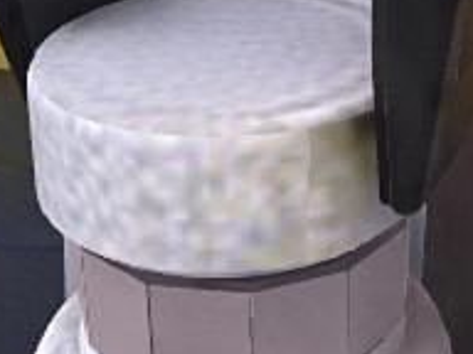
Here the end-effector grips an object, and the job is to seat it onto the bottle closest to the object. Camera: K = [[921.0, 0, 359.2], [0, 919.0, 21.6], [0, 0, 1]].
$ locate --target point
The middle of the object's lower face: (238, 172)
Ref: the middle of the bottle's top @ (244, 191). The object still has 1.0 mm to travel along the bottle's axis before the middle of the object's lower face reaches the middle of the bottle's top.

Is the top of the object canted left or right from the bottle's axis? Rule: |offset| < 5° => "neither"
neither
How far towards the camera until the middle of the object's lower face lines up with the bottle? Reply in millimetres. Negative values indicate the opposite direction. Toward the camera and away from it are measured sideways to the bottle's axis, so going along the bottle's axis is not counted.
2
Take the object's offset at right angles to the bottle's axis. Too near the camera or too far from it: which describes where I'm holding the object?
Too far from it.
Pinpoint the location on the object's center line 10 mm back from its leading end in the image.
(234, 76)
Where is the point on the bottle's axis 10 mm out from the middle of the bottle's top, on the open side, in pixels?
(241, 94)
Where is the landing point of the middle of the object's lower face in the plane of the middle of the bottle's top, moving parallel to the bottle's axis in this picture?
(239, 182)
